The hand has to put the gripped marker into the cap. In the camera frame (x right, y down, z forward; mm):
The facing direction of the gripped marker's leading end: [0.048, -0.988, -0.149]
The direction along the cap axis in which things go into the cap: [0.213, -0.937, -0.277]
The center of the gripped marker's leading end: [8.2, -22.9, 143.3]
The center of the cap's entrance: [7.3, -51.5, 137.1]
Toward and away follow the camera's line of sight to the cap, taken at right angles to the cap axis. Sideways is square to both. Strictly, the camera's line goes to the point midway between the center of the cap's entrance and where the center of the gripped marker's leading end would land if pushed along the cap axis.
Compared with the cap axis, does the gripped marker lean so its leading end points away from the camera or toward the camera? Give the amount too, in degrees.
7° away

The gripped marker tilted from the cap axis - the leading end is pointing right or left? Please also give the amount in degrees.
10° left

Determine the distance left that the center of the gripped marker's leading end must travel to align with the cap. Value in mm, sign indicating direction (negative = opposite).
7

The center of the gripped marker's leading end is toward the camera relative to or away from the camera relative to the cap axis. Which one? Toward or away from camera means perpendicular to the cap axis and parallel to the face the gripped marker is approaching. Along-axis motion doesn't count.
toward
